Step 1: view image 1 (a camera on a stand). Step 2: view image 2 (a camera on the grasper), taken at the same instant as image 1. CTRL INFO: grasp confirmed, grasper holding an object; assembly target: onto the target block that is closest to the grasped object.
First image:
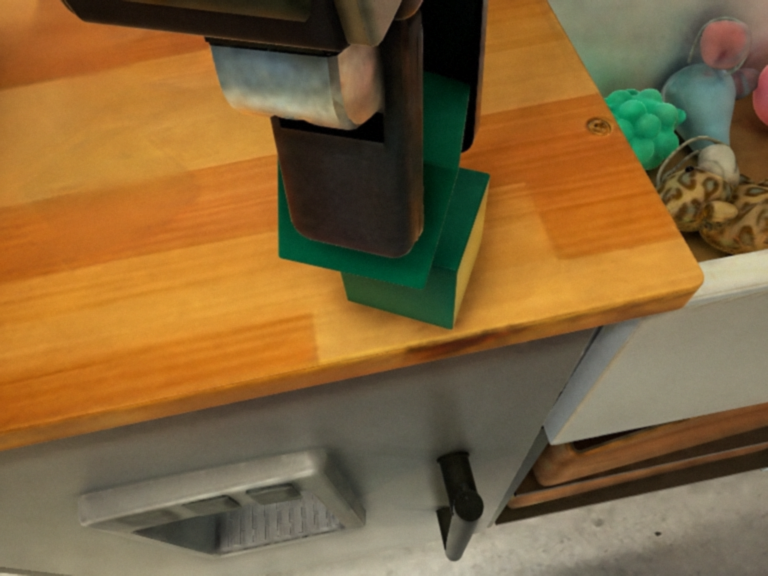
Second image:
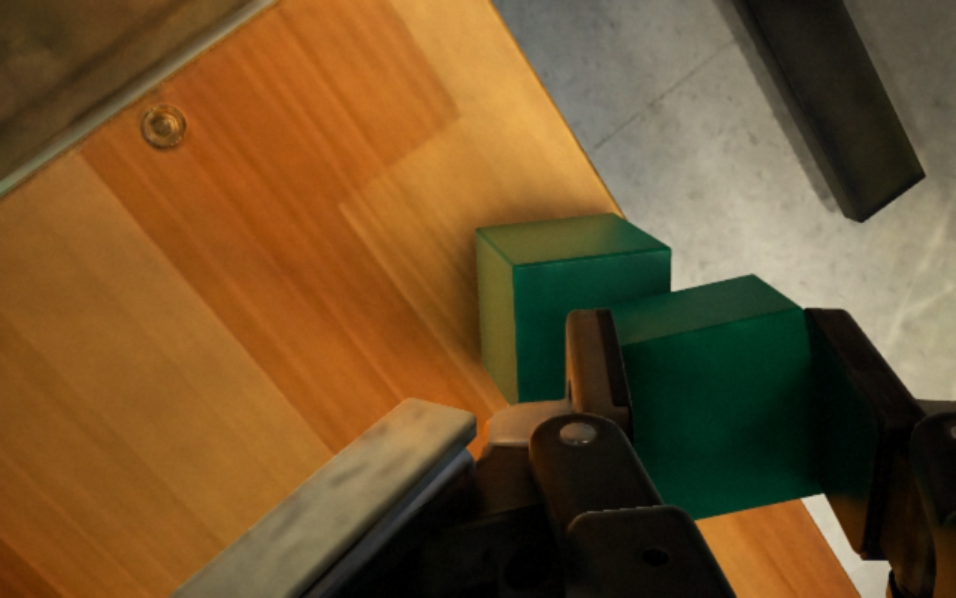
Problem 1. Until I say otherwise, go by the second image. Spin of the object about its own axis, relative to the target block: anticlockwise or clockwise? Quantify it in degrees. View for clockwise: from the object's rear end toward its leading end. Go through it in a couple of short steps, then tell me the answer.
Across its leading end, its midline runs from (606, 388) to (769, 352)
Matched to the target block, that would run from (604, 375) to (770, 365)
So it's rolled about 9° anticlockwise
So: Anticlockwise, 9°

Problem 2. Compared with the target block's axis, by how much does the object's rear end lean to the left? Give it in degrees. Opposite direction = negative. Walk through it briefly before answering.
Leading end at (687, 370)
20 mm back along its center line: (710, 404)
If it were straight, that would be at (741, 416)
The difference has a component of 29.5 px to the left
At about 5.91 px/mm, that's 29.5 / 5.91 = 5.0 mm
Its rear end leans asin(5.0 / 20) = 14° that way, so its leading end points to the right
So: 14

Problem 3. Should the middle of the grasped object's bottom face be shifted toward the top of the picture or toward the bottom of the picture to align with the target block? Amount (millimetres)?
Up, 4.9 mm

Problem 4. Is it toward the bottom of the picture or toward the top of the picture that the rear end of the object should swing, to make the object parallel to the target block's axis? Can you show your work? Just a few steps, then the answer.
Leading end at (687, 370)
20 mm back along its center line: (710, 404)
If it were straight, that would be at (741, 416)
The difference has a component of 13.6 px toward the top of the picture
At about 5.9 px/mm, that's 13.6 / 5.9 = 2.3 mm
Its rear end leans asin(2.3 / 20) = 7° that way, so its leading end points toward the bottom of the picture
So: Down

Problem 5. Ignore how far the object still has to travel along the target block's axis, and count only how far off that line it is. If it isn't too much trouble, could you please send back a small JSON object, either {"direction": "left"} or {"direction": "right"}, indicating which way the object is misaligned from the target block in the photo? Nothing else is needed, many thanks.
{"direction": "right"}

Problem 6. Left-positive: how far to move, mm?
14.4 mm
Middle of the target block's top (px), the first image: (412, 204)
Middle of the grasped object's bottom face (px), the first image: (365, 226)
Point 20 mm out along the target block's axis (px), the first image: (410, 141)
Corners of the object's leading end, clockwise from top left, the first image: (315, 171), (439, 199), (423, 291), (277, 259)
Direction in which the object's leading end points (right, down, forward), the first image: [-0.13, 0.66, 0.74]
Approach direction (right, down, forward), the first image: [0.07, 0.51, 0.86]
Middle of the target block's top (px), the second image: (595, 336)
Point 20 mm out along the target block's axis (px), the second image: (638, 377)
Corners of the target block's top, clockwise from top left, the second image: (512, 265), (673, 246), (672, 401), (519, 425)
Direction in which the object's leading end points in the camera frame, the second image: [0.02, -0.19, 0.98]
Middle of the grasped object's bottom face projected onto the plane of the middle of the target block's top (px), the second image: (670, 355)
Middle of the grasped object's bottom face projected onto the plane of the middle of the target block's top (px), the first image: (368, 247)
